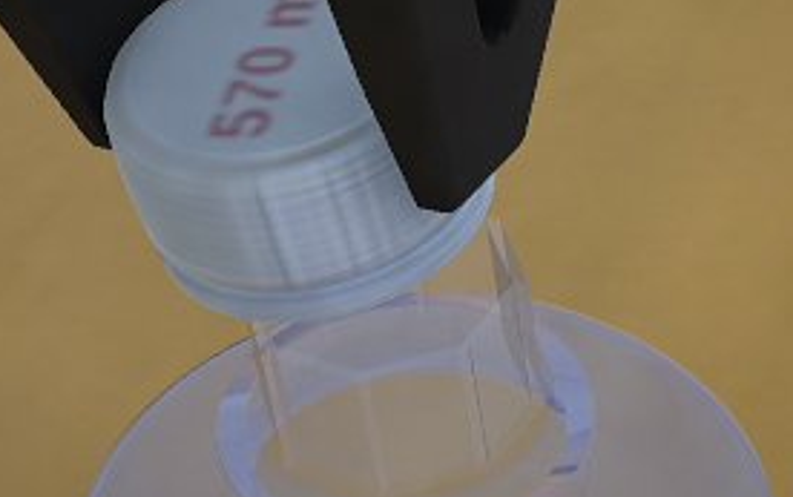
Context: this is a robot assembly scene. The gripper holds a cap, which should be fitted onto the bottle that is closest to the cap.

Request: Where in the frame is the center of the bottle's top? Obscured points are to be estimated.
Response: (382, 283)

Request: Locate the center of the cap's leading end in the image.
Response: (327, 205)

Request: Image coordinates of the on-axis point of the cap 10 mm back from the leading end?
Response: (301, 124)

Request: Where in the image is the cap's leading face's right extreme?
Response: (495, 161)

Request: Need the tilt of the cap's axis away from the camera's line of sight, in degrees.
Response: 51

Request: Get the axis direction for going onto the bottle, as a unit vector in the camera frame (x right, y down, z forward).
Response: [0.10, 0.77, 0.62]

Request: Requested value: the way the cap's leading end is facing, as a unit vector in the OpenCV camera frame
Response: [0.19, 0.73, 0.66]

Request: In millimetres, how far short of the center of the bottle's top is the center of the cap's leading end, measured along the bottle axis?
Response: 9.9 mm

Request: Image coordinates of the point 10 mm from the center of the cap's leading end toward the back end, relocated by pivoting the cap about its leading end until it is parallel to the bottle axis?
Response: (311, 119)

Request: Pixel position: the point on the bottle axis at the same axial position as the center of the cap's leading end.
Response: (367, 201)

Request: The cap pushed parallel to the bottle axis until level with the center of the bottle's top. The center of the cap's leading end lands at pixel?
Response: (343, 288)

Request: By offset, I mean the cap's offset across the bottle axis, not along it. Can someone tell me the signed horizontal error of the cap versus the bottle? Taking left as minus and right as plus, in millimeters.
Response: -3.7 mm

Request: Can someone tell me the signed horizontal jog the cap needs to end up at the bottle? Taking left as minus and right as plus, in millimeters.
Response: +3.7 mm

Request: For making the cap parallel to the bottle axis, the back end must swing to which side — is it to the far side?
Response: Yes

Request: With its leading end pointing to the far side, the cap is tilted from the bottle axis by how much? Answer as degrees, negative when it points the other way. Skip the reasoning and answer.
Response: 2

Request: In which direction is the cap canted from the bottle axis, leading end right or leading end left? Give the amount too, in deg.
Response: 6 degrees right

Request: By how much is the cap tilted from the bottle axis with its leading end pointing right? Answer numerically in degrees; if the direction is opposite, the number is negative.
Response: 6

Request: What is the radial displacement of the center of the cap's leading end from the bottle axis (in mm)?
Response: 3.7
